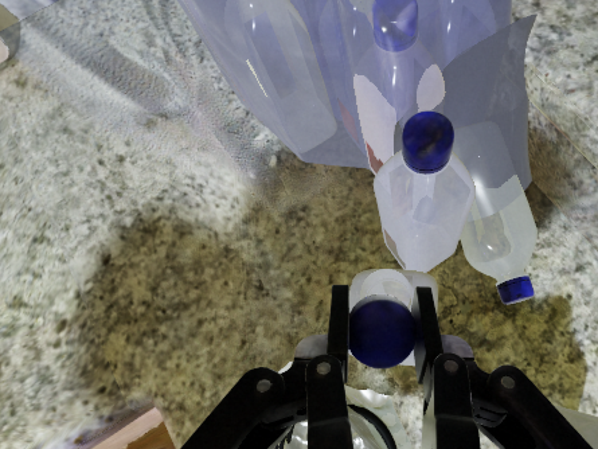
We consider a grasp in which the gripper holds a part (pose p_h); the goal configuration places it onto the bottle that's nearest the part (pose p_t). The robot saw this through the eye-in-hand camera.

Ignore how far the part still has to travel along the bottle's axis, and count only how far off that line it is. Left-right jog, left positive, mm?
-2.0 mm
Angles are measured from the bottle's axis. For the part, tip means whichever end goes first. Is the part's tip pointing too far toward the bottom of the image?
No
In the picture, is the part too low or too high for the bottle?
It's too low in the picture.
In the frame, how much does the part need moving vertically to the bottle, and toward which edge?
17.8 mm, toward the top edge
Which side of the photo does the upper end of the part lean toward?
The right.
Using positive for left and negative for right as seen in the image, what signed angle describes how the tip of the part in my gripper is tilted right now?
8°
